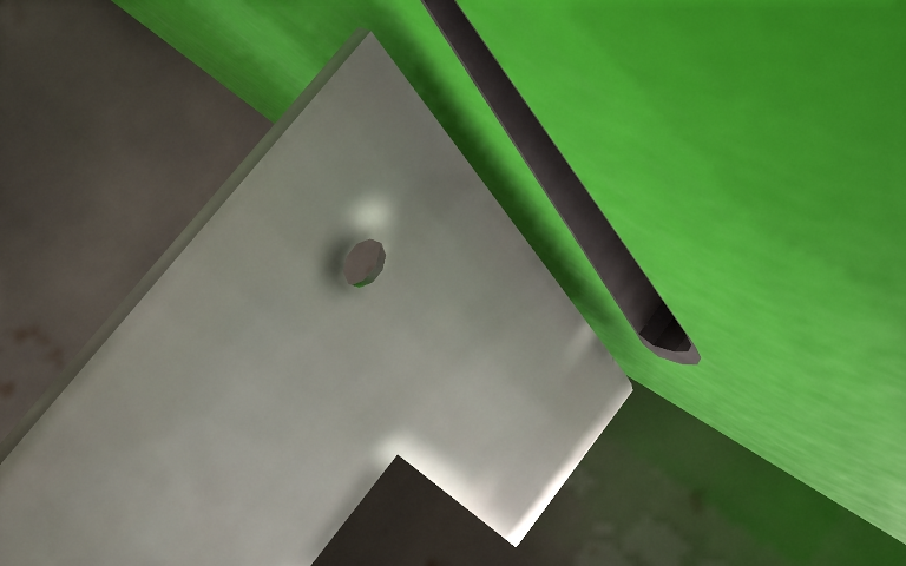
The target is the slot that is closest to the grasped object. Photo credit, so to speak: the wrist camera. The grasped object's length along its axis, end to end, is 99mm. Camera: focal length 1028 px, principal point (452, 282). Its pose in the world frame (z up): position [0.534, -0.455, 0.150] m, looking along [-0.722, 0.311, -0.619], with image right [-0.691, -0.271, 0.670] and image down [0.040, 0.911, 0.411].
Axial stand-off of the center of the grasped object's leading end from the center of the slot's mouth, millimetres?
3.0 mm

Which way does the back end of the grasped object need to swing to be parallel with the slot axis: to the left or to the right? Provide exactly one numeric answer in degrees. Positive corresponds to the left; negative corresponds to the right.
-0.5

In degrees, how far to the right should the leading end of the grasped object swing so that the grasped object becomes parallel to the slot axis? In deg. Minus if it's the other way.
-0.5

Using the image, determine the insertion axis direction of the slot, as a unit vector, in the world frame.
[-0.55, -0.83, 0.00]

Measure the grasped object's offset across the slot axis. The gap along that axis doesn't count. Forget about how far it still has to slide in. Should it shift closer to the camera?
Yes

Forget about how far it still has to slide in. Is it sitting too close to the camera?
No

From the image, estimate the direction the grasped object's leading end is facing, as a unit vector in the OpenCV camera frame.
[0.62, -0.77, 0.16]

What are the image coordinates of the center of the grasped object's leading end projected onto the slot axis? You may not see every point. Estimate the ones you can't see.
(544, 221)

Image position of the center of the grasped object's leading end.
(539, 264)

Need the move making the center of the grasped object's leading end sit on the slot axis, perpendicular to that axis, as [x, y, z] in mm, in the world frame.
[8.6, -5.7, 5.5]

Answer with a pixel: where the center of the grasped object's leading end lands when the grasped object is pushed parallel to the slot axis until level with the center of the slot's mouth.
(562, 234)

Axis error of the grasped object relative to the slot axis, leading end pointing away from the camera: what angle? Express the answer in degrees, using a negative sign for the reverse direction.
1.0

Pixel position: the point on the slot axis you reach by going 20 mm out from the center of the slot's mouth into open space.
(379, 435)

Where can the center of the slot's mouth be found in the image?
(571, 186)

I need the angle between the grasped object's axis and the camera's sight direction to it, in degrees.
77.2°

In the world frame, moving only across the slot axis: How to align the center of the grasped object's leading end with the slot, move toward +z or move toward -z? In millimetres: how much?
+z, 5.5 mm

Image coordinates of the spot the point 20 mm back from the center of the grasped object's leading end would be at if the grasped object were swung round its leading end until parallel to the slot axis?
(374, 480)
